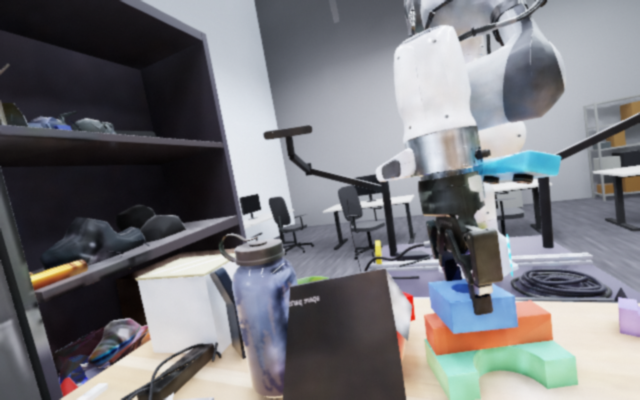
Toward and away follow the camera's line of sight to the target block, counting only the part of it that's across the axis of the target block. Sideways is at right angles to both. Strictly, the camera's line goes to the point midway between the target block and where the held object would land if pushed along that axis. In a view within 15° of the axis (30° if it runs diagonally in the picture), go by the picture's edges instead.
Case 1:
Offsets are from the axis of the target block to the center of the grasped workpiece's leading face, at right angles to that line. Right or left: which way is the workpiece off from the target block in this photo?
It's off to the left.
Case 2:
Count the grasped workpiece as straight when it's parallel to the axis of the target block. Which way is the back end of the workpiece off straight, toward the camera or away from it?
Away from the camera, by 5°.
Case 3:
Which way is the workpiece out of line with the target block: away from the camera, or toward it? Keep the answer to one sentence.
It is out of line toward the camera.
